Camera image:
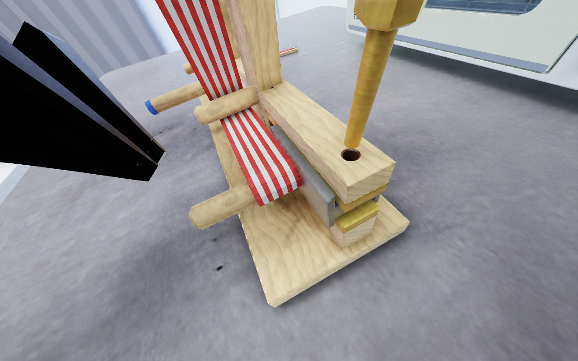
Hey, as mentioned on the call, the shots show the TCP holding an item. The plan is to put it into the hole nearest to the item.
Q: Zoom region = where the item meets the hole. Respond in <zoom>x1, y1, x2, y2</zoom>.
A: <zoom>300, 80, 410, 190</zoom>
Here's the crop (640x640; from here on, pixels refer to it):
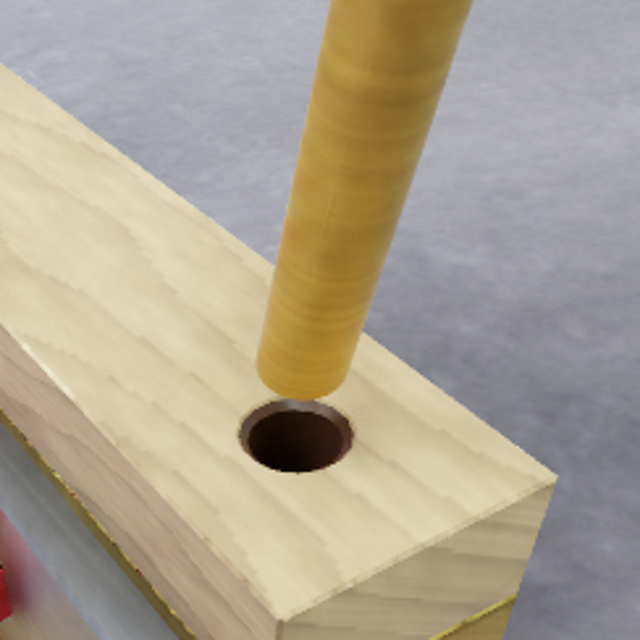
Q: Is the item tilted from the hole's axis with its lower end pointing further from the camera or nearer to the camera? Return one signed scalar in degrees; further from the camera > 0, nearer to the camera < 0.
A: 14
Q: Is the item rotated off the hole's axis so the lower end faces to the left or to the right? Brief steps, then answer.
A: Lower end at (298, 375)
20 mm back along its center line: (361, 143)
If it were straight, that would be at (326, 86)
The difference has a component of 40.1 px to the right
At about 20.13 px/mm, that's 40.1 / 20.13 = 2.0 mm
Its tail end leans asin(2.0 / 20) = 6° that way, so its lower end points to the left
So: left
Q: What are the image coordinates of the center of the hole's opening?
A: (295, 432)
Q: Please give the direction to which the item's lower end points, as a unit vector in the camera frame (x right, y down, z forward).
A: [0.13, 0.42, 0.90]
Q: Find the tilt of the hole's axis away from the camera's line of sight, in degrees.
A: 47
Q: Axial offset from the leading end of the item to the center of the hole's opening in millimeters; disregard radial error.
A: 5.3 mm
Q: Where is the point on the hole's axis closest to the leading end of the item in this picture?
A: (301, 375)
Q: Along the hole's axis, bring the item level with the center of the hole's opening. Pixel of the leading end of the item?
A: (292, 432)
